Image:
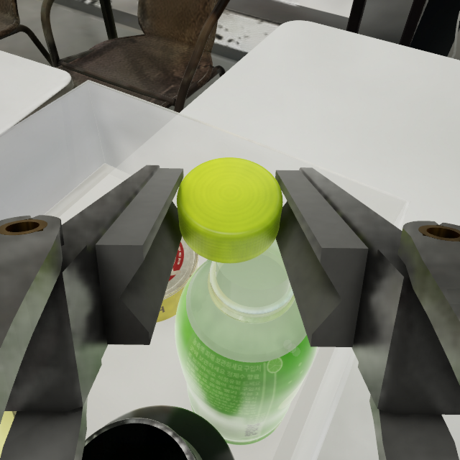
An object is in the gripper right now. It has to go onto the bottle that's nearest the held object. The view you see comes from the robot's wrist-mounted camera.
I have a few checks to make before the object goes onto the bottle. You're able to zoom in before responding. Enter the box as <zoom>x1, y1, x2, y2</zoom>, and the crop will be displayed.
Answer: <zoom>110, 160, 310, 360</zoom>
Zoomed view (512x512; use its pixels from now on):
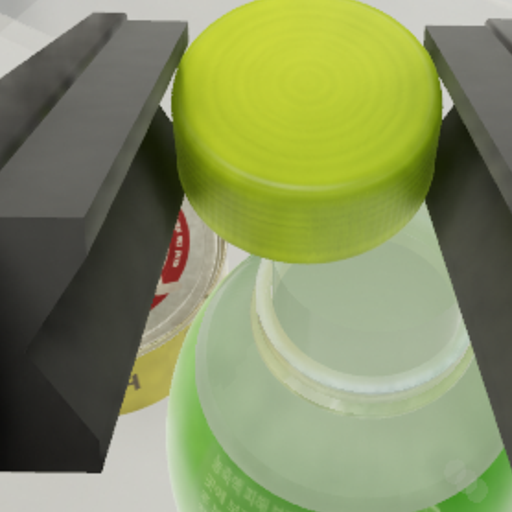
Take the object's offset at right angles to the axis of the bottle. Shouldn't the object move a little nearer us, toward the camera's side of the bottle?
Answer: Yes
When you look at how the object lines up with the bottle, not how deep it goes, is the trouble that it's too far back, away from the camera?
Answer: Yes
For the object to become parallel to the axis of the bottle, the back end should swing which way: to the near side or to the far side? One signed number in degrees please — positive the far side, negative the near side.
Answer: +3
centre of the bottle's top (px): (373, 241)
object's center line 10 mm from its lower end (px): (307, 100)
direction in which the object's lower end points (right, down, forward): [-0.01, 0.57, 0.82]
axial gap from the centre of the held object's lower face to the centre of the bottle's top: 10.9 mm
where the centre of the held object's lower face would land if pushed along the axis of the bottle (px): (304, 208)
